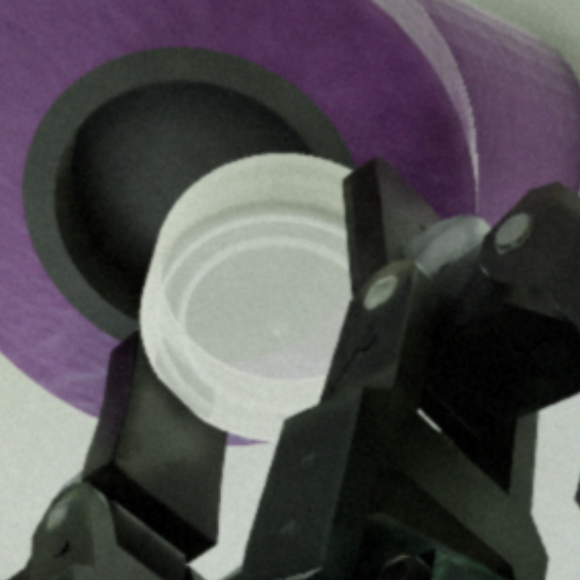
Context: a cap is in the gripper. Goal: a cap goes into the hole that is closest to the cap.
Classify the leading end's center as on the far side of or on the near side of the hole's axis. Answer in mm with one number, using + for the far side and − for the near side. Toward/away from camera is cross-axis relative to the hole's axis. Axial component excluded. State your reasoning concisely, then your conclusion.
Leading end at (285, 274), hole at (192, 215)
Gap along the axis ≈ 5.5 mm
Pushed straight in, it lands at (289, 259)
Its miss has a component of 8.6 px to the far side
Scale that way ≈ 5.23 px/mm
Offset = 8.6 / 5.23 = 1.6 mm
=> 1.6
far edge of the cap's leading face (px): (246, 377)
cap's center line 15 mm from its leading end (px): (280, 321)
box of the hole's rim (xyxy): [54, 80, 332, 337]
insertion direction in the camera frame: [0.12, -0.48, 0.87]
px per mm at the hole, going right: 6.0
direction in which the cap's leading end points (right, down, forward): [0.05, -0.50, 0.86]
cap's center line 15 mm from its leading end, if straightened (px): (273, 319)
